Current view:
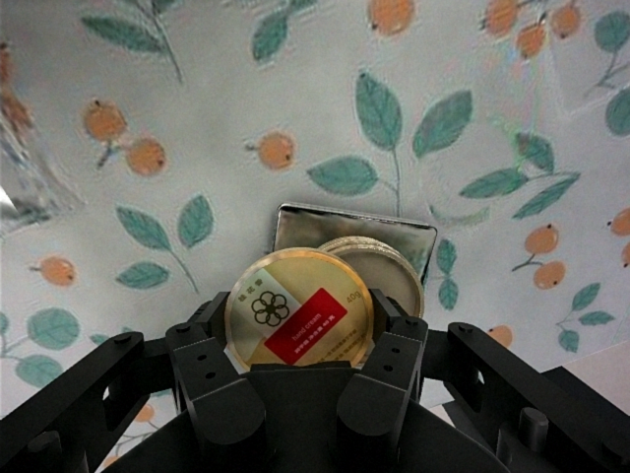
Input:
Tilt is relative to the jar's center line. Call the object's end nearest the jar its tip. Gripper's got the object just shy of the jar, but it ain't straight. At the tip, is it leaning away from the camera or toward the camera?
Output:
Away
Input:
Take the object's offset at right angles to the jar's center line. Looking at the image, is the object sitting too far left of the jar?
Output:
Yes
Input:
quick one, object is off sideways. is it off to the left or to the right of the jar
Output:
to the left
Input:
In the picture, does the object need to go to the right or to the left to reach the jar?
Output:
It needs to go to the right.
